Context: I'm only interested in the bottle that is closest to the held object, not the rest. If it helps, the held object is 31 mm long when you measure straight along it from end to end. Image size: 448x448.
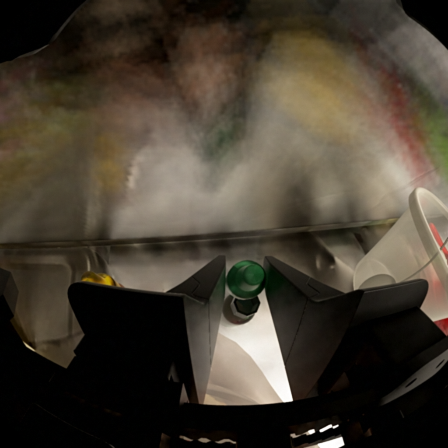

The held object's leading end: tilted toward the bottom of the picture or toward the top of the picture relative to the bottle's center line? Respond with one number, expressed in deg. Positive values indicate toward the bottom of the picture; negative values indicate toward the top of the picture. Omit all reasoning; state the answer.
-11.1
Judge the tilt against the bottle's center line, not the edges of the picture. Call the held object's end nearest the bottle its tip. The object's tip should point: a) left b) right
a
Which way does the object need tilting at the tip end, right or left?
Left
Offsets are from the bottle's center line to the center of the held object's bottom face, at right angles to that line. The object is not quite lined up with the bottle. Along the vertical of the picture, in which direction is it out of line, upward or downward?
Upward
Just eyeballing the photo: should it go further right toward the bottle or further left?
It should go further right.
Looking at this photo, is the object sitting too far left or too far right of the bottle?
It's sitting too far left.
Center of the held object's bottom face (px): [243, 281]
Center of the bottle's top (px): [247, 302]
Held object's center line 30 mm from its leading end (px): [250, 273]
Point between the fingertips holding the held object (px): [242, 265]
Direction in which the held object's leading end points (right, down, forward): [0.01, 0.38, 0.92]
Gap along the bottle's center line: 7 mm
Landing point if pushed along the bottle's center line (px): [240, 285]
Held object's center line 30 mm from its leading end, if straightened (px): [259, 260]
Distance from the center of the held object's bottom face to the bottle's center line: 11 mm
